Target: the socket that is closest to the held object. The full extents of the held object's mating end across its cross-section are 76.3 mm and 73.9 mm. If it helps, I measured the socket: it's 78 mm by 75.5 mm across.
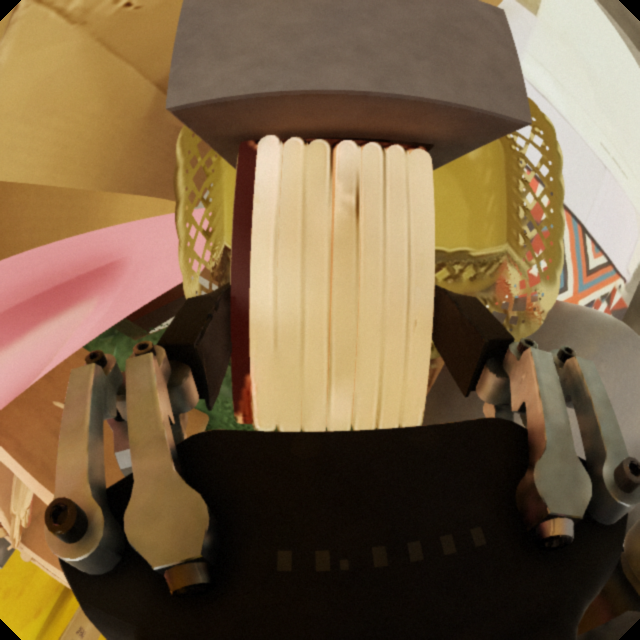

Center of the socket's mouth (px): [336, 161]
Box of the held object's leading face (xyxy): [234, 136, 433, 196]
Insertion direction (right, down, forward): [-0.02, -0.96, -0.26]
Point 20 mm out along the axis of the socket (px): [337, 198]
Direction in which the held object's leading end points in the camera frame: [0.01, -0.99, -0.11]
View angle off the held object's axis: 67.7°
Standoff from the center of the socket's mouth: 7.0 mm
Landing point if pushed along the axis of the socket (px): [328, 157]
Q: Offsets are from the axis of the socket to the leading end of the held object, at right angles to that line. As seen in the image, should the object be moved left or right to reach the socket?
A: Right
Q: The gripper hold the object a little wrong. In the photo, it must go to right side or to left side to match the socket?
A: Right side
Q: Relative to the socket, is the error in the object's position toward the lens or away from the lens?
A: Toward the lens
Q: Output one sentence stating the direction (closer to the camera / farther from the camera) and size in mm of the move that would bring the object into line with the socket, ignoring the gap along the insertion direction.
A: Move it 7.8 mm farther from the camera.
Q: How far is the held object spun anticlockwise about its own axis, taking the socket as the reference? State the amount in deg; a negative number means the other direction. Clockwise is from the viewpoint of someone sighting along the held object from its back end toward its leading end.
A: -0.9
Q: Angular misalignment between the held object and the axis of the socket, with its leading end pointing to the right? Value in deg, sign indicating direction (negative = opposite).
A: 1.3
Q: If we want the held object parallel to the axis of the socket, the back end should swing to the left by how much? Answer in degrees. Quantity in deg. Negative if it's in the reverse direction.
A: -1.3
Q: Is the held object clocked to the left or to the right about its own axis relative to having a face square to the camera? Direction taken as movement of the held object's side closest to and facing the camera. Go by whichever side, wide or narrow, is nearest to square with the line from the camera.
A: Right
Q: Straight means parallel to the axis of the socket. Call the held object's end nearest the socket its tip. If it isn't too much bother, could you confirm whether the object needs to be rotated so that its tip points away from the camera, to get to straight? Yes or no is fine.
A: No
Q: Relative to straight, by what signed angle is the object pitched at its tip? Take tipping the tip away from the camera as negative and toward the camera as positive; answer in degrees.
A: -9.3°
